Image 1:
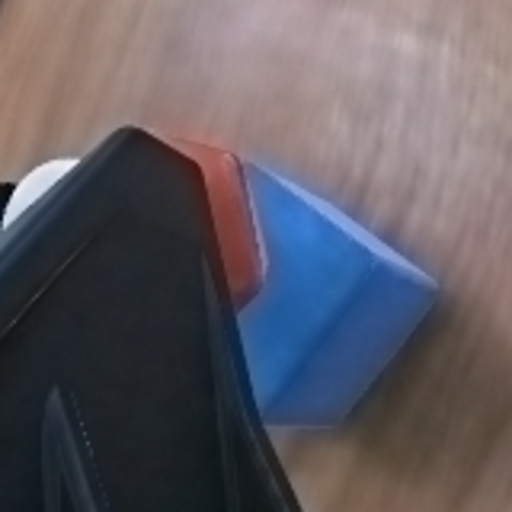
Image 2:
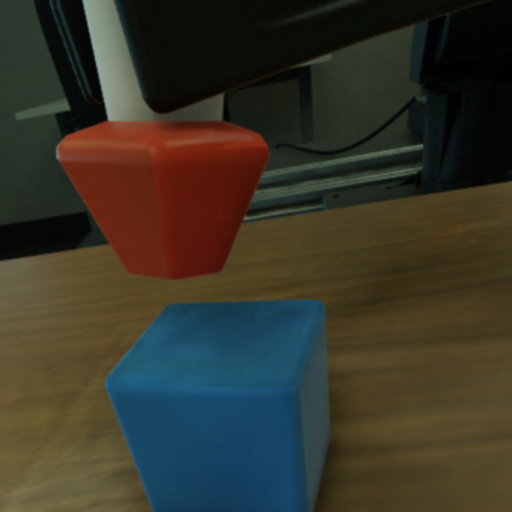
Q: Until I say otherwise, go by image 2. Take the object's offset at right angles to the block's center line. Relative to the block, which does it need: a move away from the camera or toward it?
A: toward

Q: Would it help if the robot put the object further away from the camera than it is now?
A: No

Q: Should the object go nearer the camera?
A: Yes

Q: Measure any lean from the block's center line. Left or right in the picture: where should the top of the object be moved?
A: Left

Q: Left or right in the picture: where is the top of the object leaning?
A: Right

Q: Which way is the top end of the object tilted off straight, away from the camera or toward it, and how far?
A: Away from the camera, 4.3 degrees

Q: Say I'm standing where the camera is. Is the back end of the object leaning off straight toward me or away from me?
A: Away

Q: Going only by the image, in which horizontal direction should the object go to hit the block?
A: Rightward

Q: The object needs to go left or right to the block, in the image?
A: Right

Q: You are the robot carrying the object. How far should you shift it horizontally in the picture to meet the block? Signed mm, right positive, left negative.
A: +4.2 mm
